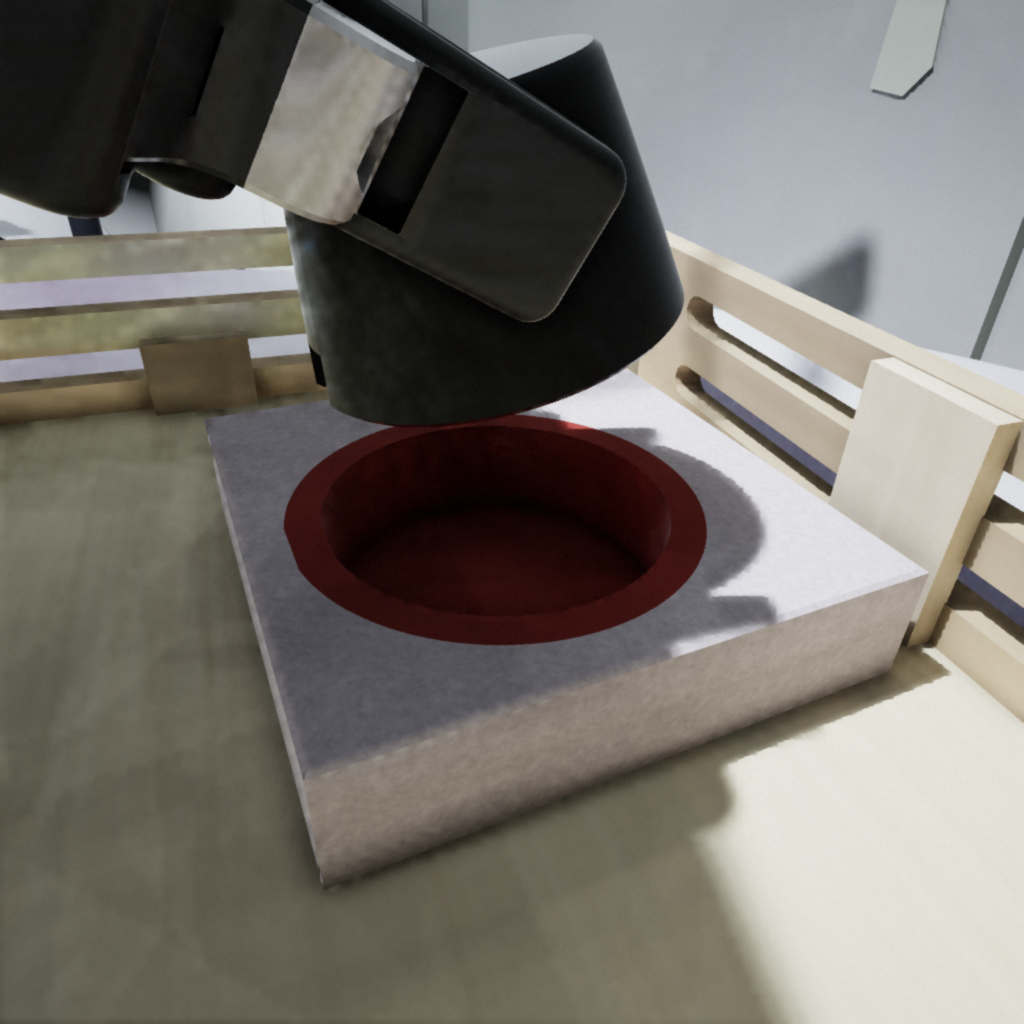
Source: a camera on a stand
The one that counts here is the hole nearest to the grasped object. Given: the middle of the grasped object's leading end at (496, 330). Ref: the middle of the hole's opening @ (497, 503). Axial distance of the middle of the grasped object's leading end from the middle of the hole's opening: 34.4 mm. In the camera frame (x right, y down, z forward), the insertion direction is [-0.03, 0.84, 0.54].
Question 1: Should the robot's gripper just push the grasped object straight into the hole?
No. Tilt the grasped object's back end 15 degrees to the right and 4 degrees away from the viewer, pivoting on its bottom. Then slide it straight in.

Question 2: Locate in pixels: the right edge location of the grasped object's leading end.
(681, 289)

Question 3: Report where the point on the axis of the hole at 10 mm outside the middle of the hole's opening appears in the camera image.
(497, 457)

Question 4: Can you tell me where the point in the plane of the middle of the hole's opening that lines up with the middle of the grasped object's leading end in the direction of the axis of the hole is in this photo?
(493, 503)

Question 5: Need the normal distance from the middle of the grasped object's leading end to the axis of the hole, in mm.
0.7 mm
